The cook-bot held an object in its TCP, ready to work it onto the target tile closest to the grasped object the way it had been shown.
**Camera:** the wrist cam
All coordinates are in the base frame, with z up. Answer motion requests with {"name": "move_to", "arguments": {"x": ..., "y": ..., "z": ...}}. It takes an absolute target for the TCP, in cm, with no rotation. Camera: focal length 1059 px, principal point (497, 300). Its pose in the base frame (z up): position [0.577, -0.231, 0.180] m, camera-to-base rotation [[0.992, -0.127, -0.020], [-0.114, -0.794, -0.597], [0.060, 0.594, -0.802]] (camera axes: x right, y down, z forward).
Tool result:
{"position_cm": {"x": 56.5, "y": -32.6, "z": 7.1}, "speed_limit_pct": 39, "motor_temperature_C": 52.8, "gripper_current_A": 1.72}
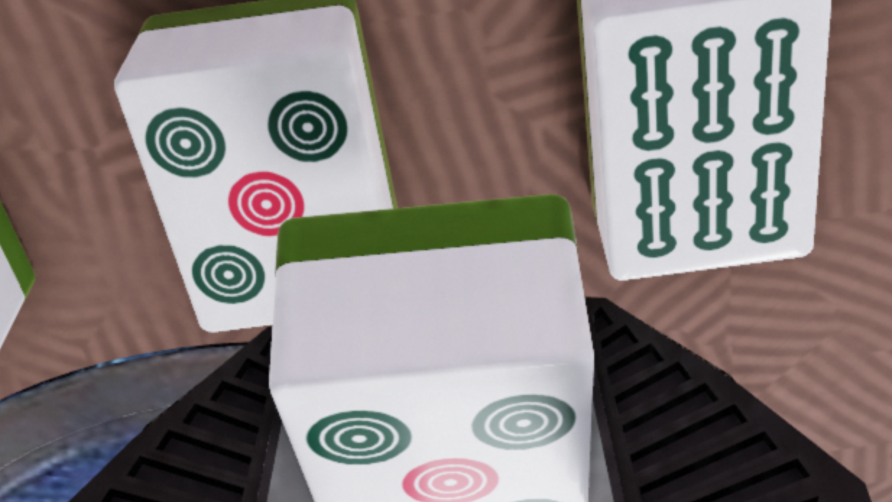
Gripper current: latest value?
1.72 A

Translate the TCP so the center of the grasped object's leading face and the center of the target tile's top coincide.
{"name": "move_to", "arguments": {"x": 53.8, "y": -32.2, "z": 4.0}}
